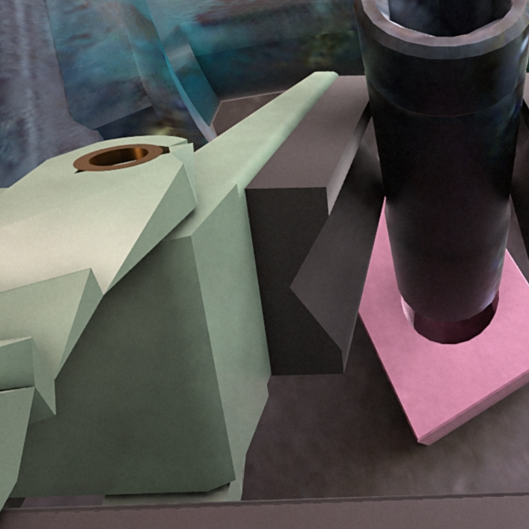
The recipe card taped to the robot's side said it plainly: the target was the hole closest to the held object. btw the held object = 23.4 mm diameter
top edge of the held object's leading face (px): (449,228)
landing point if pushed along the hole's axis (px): (451,292)
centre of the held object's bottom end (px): (448,273)
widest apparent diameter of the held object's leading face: 105 px
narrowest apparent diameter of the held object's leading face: 96 px
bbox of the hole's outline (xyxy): [401, 246, 499, 344]
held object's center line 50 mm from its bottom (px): (446,126)
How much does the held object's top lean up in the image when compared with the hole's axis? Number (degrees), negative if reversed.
10.2
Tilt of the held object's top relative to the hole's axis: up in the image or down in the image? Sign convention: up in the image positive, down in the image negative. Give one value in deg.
10.2
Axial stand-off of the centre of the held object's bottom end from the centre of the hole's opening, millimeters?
Can't tell exactly when looking along the axis: roughly 8 to 23 mm. A look from the side would settle it.
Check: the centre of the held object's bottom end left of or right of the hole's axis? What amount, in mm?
right, 0.4 mm
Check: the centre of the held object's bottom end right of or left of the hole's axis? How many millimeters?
right, 0.4 mm
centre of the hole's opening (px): (450,293)
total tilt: 10.4°
